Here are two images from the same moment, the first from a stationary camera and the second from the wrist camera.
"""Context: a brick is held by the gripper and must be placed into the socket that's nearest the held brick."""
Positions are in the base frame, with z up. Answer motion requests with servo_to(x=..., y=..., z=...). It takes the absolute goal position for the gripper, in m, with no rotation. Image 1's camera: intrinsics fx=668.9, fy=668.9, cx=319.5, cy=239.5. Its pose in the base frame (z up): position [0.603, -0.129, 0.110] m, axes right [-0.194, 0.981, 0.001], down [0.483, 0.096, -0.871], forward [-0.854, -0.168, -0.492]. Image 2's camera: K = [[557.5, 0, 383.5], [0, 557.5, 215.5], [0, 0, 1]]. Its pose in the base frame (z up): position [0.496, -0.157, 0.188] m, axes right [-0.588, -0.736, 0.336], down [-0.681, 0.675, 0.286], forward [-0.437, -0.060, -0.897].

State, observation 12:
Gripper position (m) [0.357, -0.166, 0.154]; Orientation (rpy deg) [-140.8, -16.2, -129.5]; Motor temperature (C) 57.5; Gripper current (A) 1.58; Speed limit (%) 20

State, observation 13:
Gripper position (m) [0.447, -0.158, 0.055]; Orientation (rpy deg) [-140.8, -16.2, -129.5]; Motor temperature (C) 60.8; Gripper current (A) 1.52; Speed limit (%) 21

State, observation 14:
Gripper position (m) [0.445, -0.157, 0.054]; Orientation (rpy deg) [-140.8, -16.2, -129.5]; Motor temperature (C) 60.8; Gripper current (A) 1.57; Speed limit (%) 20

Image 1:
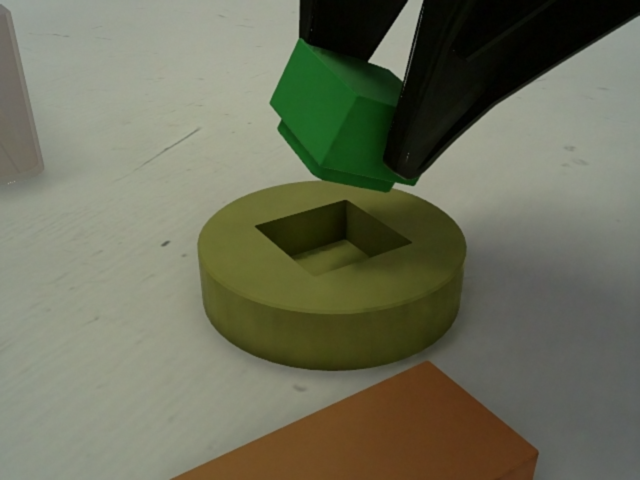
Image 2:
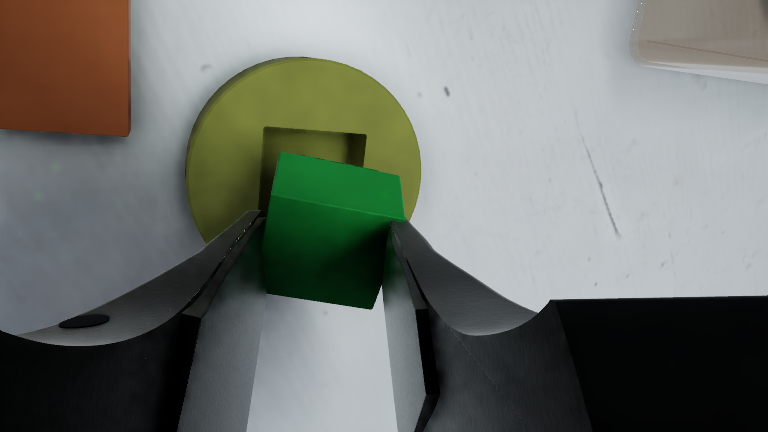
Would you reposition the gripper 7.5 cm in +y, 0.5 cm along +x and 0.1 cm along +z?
servo_to(x=0.450, y=-0.082, z=0.055)
